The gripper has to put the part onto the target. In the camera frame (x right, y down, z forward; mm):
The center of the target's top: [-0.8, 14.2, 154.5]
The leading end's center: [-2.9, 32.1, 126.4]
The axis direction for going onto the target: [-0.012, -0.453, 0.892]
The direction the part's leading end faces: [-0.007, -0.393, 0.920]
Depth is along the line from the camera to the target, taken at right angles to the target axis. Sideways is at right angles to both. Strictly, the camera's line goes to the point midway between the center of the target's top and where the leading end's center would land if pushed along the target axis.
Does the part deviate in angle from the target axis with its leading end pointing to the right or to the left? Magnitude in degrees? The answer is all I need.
0°
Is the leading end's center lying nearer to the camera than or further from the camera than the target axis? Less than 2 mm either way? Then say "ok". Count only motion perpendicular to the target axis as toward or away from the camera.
Further
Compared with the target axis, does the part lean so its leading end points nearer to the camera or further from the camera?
Further
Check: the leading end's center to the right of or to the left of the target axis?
Left
